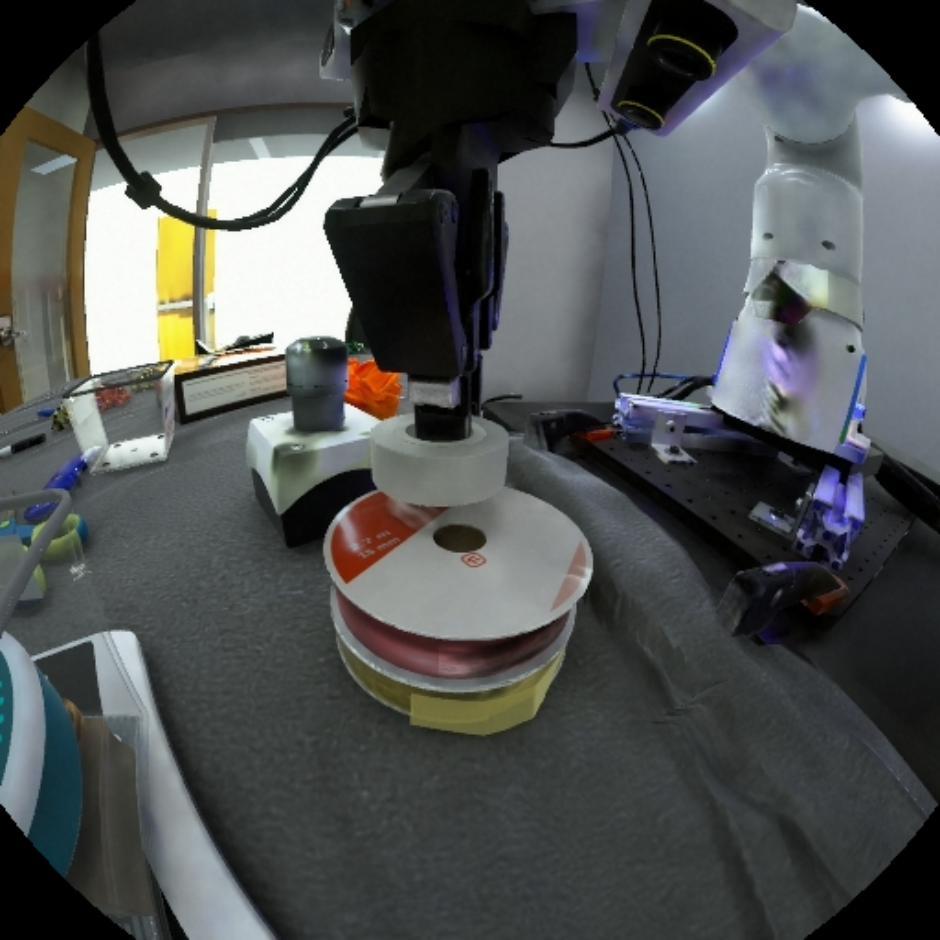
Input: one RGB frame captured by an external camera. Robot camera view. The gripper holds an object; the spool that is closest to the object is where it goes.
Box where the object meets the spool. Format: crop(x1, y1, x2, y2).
crop(240, 320, 790, 870)
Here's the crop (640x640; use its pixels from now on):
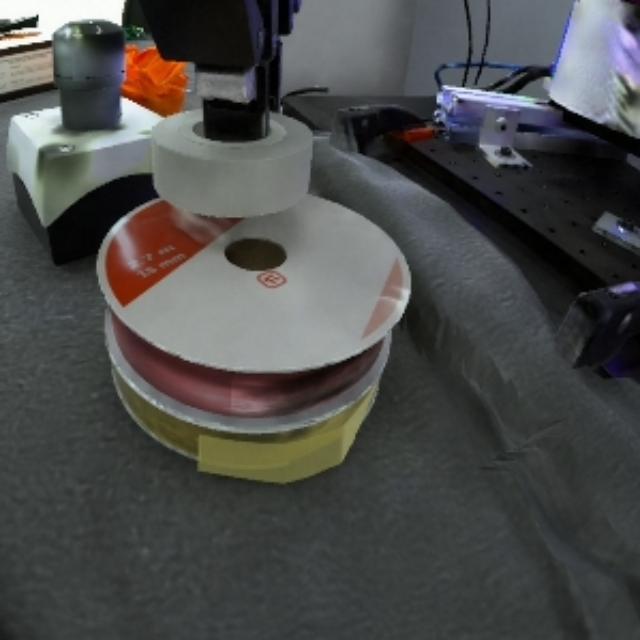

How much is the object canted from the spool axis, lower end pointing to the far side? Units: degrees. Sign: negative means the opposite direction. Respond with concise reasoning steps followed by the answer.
If it were straight, the object would be seen about 65° from end-on
It's seen about 65° from end-on
Its top leans 65 - 65 = 0°
Final answer: 0

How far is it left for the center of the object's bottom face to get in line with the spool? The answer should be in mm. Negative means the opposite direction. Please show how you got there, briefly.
Lower end at (231, 180), spool at (255, 251)
Gap along the axis ≈ 12.7 mm
Pushed straight on, it lands at (229, 211)
Its miss has a component of 27.7 px left
Scale that way ≈ 2.95 px/mm
Offset = 27.7 / 2.95 = 9.4 mm
Final answer: -9.4

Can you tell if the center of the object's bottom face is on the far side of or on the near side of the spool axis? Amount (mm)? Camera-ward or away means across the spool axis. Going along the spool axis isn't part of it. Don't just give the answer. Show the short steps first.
Lower end at (231, 180), spool at (255, 251)
Gap along the axis ≈ 12.7 mm
Pushed straight on, it lands at (229, 211)
Its miss has a component of 38.4 px to the far side
Scale that way ≈ 1.53 px/mm
Offset = 38.4 / 1.53 = 25.1 mm
Final answer: far side, 25.1 mm

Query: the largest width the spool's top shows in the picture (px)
315 px

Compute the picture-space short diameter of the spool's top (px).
184 px

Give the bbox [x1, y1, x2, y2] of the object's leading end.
[153, 152, 308, 218]

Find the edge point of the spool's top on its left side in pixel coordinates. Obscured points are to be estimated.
(102, 240)

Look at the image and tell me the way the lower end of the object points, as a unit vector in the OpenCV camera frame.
[-0.05, 0.91, 0.41]

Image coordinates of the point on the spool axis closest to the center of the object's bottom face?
(258, 217)

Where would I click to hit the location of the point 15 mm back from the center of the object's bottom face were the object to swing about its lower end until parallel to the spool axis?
(233, 140)
